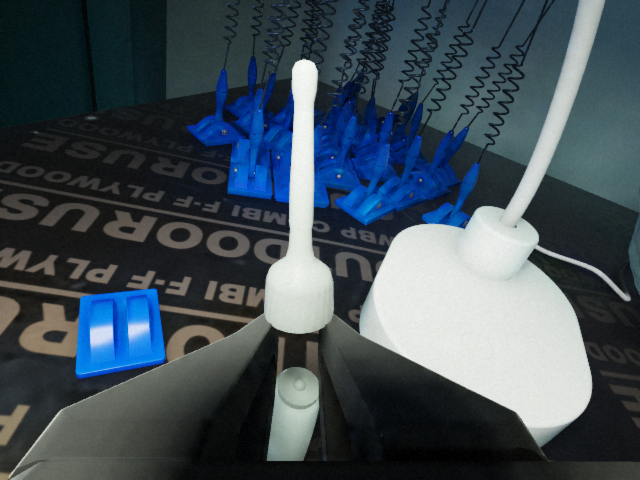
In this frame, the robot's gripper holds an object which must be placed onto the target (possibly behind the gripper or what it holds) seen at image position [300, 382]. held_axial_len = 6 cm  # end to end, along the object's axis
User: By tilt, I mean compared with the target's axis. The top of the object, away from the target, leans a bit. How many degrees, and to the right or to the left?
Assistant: 13° to the left
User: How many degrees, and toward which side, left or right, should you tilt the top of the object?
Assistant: 13 degrees, right
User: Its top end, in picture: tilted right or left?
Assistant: left
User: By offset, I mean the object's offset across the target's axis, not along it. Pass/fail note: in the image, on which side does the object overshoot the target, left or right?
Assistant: Left
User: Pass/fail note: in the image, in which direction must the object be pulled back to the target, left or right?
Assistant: Right
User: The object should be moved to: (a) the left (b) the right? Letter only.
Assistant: b
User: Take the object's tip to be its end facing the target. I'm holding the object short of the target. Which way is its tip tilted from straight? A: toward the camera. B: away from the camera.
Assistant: A
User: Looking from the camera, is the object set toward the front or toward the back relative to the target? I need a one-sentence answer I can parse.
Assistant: It is set toward the front.
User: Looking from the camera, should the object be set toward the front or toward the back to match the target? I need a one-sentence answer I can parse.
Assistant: It should be set toward the back.
